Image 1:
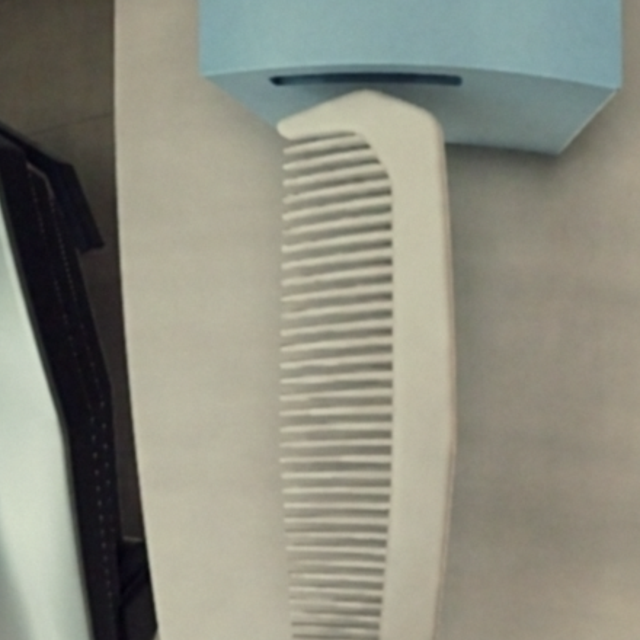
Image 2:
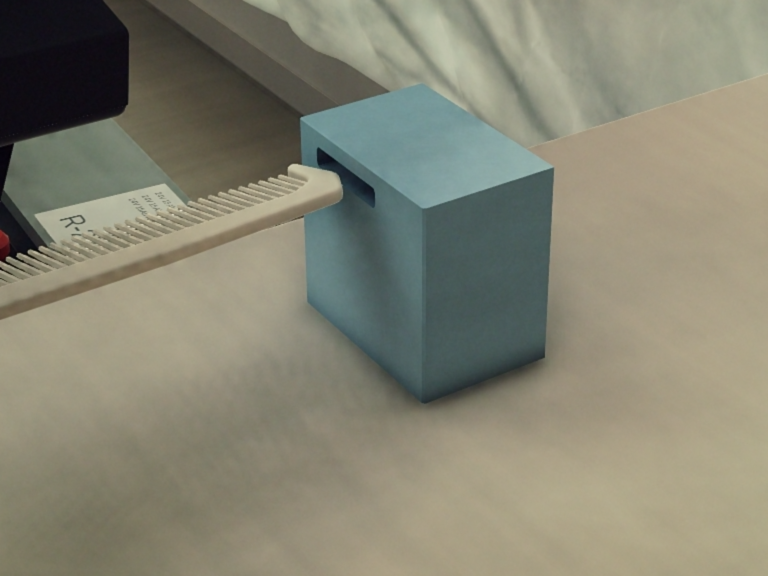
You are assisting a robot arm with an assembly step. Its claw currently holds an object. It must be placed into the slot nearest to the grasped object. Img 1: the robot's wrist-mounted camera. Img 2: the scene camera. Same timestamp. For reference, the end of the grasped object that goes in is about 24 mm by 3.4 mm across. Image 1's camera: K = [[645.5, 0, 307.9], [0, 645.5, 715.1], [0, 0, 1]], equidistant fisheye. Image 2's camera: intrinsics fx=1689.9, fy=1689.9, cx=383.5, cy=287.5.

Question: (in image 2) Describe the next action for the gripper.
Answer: Turn the object 8.3 degrees clockwise, as seen from its back end. Then push it straight in.
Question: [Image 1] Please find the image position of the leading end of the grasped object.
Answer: (364, 91)
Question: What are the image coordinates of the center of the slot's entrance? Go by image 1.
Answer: (364, 77)
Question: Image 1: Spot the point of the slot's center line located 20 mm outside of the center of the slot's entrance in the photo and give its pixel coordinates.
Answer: (364, 205)
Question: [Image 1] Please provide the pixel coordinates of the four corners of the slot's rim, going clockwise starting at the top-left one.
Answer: (265, 77), (462, 75), (462, 86), (275, 86)
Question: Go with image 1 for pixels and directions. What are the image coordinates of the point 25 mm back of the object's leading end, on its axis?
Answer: (362, 253)
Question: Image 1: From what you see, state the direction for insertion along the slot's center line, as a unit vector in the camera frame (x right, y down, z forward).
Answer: [0.00, -0.78, -0.63]
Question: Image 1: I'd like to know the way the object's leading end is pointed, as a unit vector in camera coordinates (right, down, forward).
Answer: [0.00, -0.77, -0.63]
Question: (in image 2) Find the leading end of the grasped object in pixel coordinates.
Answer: (336, 177)
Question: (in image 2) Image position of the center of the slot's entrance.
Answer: (345, 177)
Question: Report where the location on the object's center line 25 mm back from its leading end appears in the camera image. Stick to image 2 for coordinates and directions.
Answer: (241, 207)
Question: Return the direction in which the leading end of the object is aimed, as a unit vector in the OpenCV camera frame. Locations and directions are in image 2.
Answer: [0.84, -0.29, 0.45]
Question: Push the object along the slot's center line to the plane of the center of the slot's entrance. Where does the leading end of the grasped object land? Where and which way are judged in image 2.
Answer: (345, 175)
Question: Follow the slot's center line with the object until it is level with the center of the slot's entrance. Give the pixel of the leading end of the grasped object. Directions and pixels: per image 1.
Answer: (364, 76)
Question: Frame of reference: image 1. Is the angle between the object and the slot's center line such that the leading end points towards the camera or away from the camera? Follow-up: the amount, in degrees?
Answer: 0.3 degrees towards
